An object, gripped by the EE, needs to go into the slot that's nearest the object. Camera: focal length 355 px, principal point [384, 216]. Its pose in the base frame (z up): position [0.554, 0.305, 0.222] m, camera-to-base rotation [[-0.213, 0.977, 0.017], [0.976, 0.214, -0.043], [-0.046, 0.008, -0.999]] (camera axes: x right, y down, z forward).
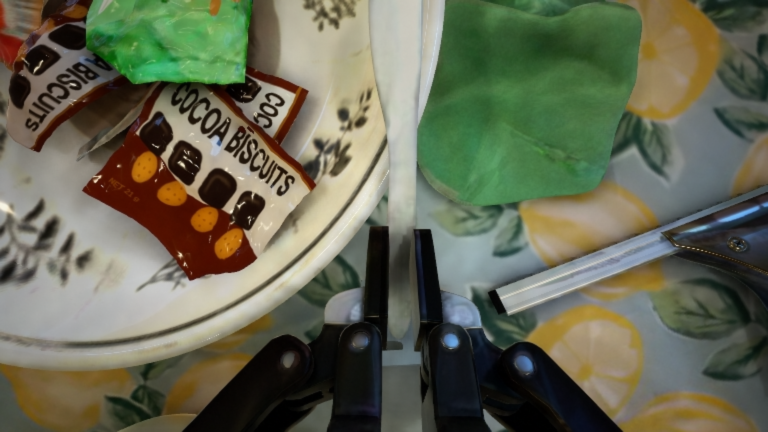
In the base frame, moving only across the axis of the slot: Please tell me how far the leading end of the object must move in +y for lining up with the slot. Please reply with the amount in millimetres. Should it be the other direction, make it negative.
-5.4
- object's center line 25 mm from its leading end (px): [399, 290]
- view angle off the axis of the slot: 38°
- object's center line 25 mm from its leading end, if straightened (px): [395, 297]
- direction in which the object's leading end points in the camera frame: [0.02, 0.92, 0.38]
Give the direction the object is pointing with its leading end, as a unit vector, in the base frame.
[0.91, 0.20, -0.38]
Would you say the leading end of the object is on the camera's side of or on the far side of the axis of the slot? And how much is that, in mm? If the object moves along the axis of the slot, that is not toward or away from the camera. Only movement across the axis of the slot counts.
far side, 2.5 mm
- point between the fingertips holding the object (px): [398, 244]
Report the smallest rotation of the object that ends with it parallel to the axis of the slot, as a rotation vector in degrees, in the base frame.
[-1, 10, 3]
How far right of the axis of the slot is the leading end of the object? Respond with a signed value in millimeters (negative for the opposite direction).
+6.3
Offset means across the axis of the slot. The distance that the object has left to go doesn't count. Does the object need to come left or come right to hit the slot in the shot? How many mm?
Left, 6.3 mm
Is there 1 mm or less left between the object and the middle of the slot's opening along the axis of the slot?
yes
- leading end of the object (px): [399, 338]
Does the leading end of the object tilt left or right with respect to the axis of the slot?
left
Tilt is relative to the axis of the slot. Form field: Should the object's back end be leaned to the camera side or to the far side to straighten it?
The back end should be leaned 9° to the camera side.
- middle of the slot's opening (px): [385, 345]
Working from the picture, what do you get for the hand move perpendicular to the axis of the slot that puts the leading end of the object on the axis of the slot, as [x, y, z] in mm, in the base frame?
[3.2, -5.4, 2.5]
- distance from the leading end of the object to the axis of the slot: 6.8 mm
